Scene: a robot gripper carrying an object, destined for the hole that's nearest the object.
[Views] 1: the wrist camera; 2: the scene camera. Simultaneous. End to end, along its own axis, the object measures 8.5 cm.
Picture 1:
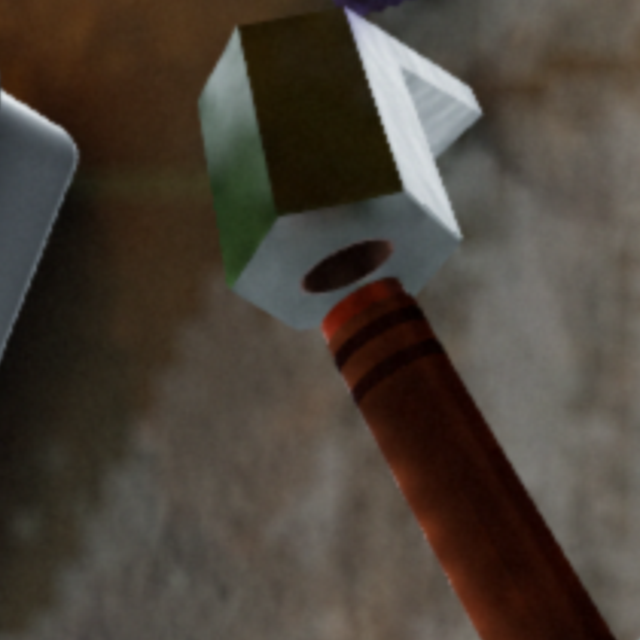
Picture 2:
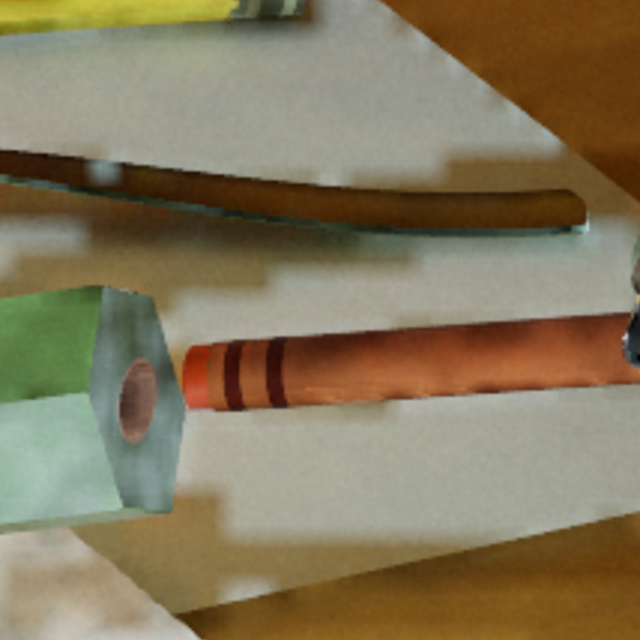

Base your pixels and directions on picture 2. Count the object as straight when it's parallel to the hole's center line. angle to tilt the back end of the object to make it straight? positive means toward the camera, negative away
+12°
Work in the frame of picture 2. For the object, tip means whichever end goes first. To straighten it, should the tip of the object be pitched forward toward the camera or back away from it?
The tip should be pitched back away from the camera.
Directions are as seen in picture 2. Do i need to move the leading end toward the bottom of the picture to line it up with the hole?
yes
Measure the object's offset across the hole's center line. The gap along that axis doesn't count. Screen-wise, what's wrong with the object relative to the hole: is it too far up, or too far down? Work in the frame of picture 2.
It's too far up on the screen.
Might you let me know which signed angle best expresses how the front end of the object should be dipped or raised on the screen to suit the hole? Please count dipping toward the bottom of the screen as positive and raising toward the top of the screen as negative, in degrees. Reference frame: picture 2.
+3°
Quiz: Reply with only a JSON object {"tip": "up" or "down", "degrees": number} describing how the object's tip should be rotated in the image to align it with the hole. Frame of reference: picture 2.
{"tip": "down", "degrees": 3}
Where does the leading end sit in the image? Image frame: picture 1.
[358, 302]
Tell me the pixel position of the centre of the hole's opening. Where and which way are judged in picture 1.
[346, 267]
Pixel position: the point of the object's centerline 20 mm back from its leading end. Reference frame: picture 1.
[433, 439]
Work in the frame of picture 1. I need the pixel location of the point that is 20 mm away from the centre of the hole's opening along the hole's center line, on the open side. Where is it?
[383, 404]
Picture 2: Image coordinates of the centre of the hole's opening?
[137, 400]
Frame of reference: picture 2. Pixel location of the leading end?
[188, 378]
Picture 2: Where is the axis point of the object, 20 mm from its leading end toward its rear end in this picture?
[358, 366]
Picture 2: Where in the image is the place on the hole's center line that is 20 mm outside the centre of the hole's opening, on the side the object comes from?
[296, 379]
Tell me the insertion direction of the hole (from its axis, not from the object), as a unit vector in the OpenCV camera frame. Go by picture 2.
[-0.89, 0.11, 0.43]
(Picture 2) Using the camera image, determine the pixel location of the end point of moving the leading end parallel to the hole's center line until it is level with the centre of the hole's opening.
[137, 385]
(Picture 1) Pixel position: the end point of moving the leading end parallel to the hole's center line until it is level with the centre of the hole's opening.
[347, 259]
